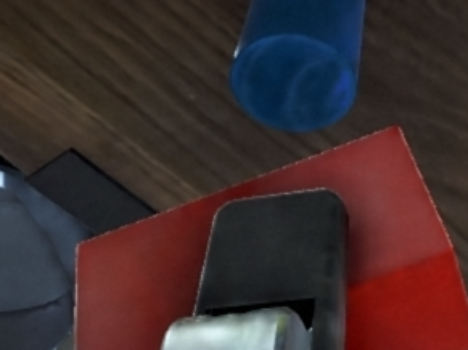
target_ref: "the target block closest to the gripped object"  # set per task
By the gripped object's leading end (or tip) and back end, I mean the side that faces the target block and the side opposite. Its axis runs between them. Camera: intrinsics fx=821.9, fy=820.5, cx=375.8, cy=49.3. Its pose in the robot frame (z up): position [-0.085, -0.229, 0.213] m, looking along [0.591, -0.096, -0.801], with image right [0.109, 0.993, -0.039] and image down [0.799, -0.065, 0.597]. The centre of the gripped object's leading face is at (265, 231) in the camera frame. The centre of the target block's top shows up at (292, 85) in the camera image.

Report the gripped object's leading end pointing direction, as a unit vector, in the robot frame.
[-0.02, -0.30, -0.95]

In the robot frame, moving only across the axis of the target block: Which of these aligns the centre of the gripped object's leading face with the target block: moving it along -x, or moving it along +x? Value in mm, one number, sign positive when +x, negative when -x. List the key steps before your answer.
Move right ≈ 0.0 mm, along [0.31, 0.95, 0.00]
Move farther from the camera ≈ 0.2 mm, along [0.95, -0.31, 0.00]
x: 0.0 × 0.31 + 0.2 × 0.95 = 0.2 mm
Answer: 0.2

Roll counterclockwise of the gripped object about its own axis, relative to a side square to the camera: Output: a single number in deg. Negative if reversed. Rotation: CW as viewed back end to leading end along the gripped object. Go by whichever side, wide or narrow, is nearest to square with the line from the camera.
10

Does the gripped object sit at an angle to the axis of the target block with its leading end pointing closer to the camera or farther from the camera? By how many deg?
4° farther

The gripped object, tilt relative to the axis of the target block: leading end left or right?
Left

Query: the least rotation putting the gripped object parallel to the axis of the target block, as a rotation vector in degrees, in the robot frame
[18, -1, 0]

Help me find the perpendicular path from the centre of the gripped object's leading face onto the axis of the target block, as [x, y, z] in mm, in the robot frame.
[0.2, 0.0, 0.0]

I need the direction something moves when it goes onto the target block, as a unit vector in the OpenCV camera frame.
[0.04, -0.60, 0.80]

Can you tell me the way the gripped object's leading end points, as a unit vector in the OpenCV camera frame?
[-0.27, -0.57, 0.78]

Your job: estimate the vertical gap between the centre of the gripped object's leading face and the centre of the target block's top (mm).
43.7

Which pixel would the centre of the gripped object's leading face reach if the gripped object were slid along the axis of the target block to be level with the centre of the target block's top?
(292, 85)
